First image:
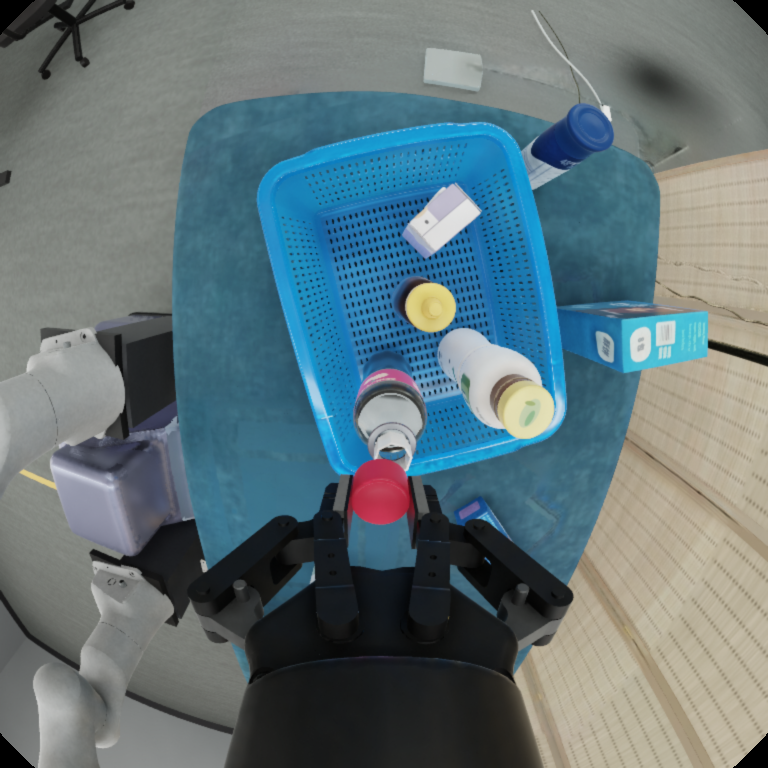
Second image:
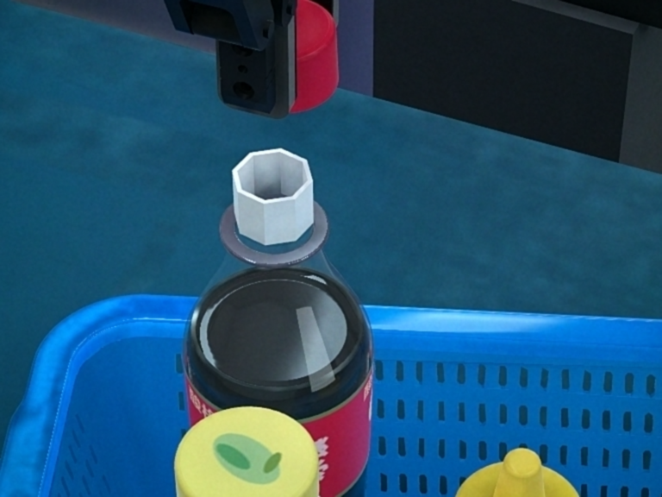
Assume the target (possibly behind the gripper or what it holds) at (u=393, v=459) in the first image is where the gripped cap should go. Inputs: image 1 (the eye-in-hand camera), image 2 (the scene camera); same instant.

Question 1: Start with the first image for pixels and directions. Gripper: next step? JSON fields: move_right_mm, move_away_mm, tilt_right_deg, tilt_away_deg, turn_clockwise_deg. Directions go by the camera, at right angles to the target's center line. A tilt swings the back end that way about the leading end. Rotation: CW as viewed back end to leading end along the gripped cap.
{"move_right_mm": 7.9, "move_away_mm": 3.2, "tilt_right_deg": 0, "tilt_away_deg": -2, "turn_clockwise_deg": 0}
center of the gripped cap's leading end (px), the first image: [380, 482]
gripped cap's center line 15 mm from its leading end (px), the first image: [380, 497]
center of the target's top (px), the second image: [272, 175]
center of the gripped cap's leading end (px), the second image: [287, 79]
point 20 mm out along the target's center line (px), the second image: [270, 126]
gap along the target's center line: 32 mm
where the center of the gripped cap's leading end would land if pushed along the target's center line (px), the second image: [289, 160]
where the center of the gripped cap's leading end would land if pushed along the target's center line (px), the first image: [380, 455]
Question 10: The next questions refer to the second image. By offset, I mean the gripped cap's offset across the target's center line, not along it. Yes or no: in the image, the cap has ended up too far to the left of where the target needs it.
No
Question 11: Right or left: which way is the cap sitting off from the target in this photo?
right
